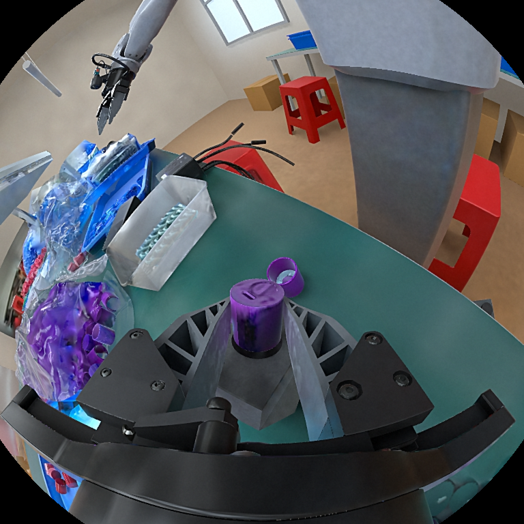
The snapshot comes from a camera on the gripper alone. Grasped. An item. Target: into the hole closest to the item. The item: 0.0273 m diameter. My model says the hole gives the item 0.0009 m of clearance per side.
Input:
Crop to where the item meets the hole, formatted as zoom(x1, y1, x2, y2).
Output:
zoom(180, 260, 300, 380)
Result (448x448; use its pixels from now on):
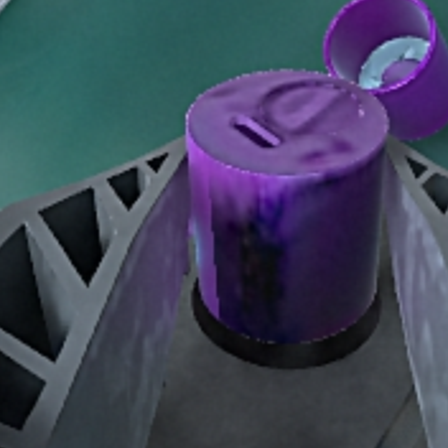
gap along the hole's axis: 2 mm

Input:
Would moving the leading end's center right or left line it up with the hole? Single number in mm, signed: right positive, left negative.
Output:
0

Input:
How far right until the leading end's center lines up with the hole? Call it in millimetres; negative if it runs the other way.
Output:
0
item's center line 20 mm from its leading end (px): (287, 177)
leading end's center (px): (288, 280)
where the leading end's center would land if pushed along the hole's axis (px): (287, 288)

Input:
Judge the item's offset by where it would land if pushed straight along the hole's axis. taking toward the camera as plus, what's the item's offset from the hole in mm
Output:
-2 mm

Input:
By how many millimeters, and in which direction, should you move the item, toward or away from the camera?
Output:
2 mm toward the camera
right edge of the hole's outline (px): (381, 303)
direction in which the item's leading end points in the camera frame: [-0.01, 0.91, 0.40]

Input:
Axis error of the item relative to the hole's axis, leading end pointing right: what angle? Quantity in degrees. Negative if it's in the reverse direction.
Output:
3
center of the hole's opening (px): (286, 298)

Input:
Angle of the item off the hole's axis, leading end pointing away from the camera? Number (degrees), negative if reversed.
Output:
0
